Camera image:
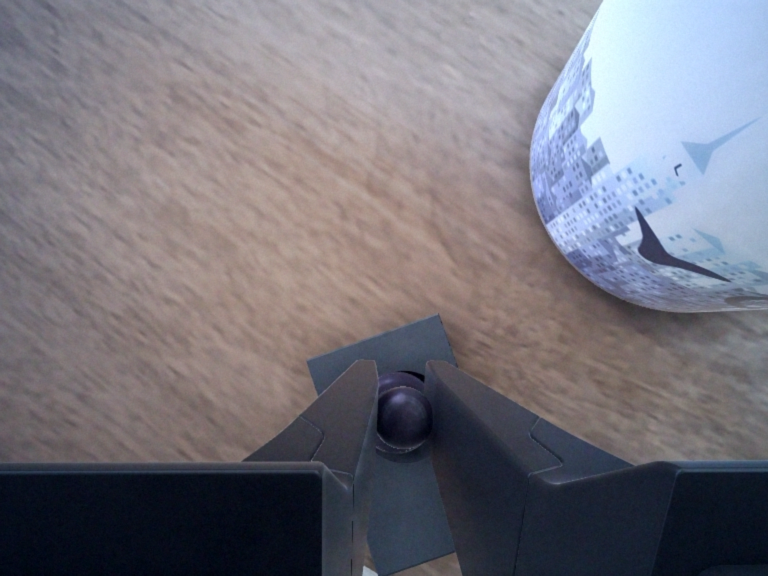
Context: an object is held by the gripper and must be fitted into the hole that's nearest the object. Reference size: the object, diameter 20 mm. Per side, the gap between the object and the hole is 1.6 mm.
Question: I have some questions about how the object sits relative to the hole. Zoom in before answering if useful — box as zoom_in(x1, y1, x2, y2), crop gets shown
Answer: zoom_in(280, 310, 490, 520)
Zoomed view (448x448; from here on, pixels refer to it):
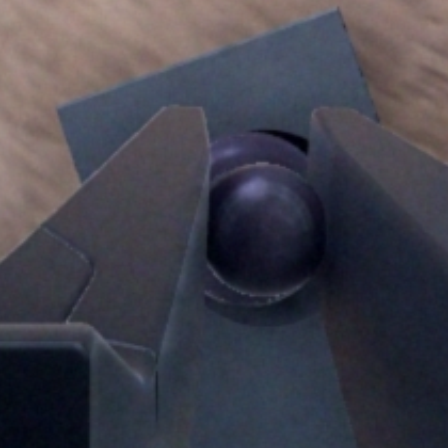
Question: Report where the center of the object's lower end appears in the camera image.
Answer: [247, 217]
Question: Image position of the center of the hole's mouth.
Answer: [264, 227]
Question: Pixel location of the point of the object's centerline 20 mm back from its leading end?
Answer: [259, 226]
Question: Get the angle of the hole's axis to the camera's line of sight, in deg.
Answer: 10
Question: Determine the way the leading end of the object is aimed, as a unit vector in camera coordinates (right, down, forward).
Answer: [-0.03, 0.20, 0.98]
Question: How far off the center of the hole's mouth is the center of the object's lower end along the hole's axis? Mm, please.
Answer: Can't tell exactly when looking along the axis: about 0 to 4 mm. A side view would settle it.
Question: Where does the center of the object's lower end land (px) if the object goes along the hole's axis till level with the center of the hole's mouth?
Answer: [248, 215]
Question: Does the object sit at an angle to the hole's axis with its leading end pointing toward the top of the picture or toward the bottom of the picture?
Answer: down
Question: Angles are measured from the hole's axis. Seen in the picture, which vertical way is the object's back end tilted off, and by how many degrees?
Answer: Up, 7°
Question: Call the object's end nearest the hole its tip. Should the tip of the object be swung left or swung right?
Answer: It should be swung right.
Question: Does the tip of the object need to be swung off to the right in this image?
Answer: Yes.
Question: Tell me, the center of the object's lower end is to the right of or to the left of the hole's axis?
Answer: left
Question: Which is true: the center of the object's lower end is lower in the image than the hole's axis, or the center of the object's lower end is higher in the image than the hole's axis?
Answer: higher
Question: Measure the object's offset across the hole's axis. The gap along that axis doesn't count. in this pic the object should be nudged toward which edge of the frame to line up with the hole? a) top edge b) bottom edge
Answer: b
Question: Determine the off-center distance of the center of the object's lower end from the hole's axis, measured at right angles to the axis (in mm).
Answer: 2.4
